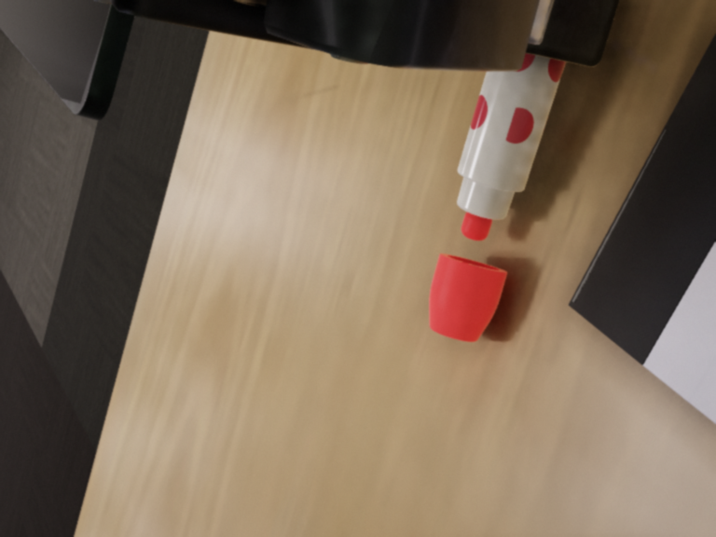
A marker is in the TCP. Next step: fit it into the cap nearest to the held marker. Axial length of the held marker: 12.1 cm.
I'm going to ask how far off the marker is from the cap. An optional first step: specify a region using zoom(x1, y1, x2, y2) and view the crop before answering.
zoom(320, 70, 600, 350)
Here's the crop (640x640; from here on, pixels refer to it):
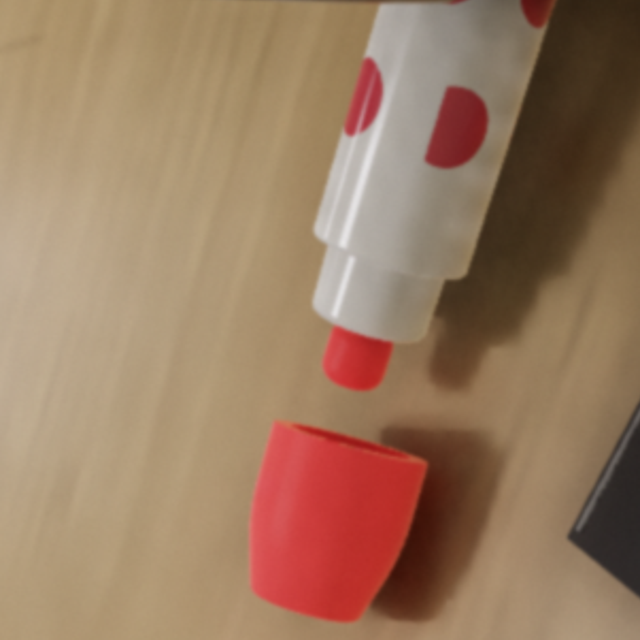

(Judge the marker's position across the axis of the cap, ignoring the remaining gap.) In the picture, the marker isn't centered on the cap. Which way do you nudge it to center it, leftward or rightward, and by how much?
Rightward, 1.9 mm

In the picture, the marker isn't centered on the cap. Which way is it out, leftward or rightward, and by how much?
Leftward, 1.9 mm

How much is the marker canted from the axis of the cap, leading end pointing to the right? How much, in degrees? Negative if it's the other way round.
-1

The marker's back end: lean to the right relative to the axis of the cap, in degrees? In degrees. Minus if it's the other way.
1

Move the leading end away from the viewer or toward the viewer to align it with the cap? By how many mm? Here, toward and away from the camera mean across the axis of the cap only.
Unclear from this view: somewhere between 12.0 mm toward and 3.0 mm away. A closer look or another angle would help.

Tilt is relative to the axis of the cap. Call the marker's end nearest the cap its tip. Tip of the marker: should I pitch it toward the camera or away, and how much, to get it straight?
Toward, 12°

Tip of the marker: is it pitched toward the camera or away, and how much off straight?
Away, 12°
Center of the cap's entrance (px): (350, 441)
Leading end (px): (348, 384)
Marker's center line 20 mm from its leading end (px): (402, 209)
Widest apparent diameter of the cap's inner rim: 123 px
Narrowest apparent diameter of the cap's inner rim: 9 px
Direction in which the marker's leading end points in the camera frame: [-0.24, 0.92, 0.32]
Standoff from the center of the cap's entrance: 5.9 mm
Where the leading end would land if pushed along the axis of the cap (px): (333, 436)
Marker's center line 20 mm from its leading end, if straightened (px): (398, 206)
